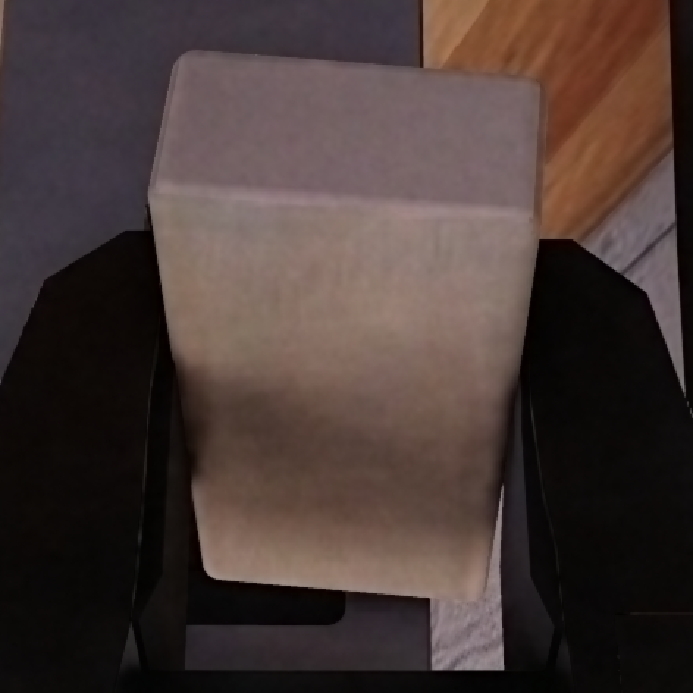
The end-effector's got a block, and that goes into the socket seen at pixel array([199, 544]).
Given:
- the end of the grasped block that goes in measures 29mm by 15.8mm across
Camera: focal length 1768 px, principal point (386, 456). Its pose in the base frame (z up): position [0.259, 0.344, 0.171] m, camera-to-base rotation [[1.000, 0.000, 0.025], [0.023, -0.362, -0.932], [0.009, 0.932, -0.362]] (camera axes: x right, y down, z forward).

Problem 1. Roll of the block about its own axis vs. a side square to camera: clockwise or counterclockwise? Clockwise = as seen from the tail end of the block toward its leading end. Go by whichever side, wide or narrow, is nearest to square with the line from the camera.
clockwise
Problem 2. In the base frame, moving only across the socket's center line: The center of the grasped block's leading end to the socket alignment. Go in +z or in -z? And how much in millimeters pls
+z, 1 mm
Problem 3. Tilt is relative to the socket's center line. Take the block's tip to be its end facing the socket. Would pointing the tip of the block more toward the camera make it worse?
Yes
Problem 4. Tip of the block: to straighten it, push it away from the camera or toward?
Away
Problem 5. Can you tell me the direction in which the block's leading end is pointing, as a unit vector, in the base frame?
[0.00, -0.98, 0.18]
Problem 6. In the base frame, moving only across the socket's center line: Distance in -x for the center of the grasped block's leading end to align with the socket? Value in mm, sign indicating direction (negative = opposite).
16
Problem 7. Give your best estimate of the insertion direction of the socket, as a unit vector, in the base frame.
[0.00, -1.00, 0.00]
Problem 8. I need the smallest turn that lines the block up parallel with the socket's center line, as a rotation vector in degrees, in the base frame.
[10, 0, 0]
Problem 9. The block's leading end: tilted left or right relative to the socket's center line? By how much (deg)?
left, 1°
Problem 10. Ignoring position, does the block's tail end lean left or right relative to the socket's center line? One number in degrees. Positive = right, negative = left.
1
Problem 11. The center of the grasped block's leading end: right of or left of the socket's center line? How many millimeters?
right, 16 mm
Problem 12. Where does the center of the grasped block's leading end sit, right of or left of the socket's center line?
right
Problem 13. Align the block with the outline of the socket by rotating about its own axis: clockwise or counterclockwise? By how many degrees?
counterclockwise, 5°
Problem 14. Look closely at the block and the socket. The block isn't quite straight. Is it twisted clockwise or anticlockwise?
clockwise
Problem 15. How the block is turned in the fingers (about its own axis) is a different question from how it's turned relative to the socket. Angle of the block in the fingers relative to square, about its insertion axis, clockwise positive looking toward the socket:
+5°
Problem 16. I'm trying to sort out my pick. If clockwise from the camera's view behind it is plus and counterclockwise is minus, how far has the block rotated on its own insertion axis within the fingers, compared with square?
5°
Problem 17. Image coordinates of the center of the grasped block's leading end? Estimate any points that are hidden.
(350, 529)
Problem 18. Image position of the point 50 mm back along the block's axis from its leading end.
(351, 225)
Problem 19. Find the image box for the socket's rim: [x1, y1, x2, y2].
[47, 465, 346, 625]
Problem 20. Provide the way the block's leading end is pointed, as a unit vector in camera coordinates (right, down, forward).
[-0.02, 0.52, 0.85]
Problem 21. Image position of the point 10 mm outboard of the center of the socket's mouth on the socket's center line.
(192, 512)
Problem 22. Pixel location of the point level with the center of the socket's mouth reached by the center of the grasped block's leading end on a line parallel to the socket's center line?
(350, 536)
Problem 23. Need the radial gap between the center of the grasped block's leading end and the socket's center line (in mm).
16 mm
